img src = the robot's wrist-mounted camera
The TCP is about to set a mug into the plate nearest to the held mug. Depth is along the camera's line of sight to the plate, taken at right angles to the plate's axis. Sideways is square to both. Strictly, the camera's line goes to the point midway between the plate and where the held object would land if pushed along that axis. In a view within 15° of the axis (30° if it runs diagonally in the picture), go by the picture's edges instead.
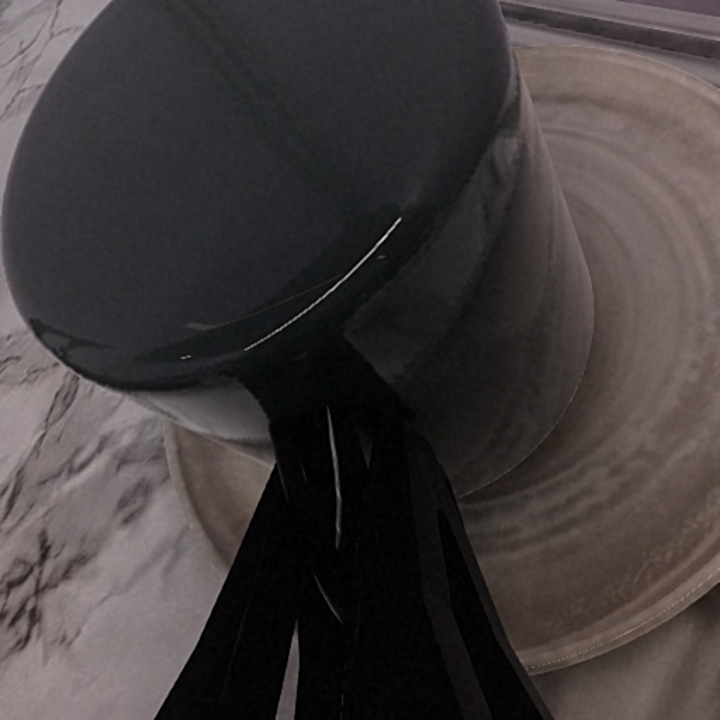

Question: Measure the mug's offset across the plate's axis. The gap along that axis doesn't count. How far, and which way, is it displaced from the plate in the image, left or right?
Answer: 9.7 mm left
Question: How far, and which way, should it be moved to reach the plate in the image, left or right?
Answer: 9.7 mm right
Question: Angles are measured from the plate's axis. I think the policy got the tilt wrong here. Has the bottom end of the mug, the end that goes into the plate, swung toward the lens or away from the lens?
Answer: away
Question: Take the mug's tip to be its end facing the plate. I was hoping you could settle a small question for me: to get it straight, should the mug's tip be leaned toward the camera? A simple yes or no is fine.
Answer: Yes
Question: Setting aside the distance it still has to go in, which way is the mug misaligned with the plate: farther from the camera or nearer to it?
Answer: Nearer
